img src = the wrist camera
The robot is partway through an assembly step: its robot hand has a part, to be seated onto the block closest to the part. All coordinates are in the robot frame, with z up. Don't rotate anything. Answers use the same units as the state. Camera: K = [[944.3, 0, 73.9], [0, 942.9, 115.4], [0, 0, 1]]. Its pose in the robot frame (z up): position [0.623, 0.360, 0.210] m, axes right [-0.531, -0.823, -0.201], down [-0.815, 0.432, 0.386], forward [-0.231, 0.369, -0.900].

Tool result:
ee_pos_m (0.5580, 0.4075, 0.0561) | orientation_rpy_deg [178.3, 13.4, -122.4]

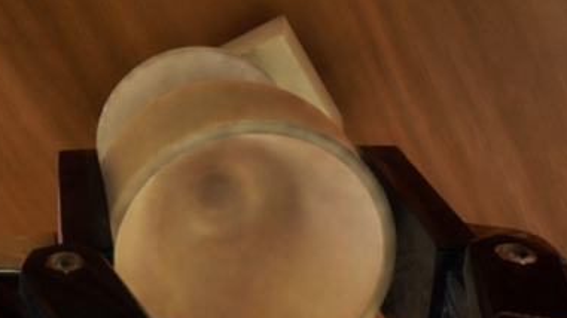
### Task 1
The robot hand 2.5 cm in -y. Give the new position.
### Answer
(0.5580, 0.3825, 0.0561)
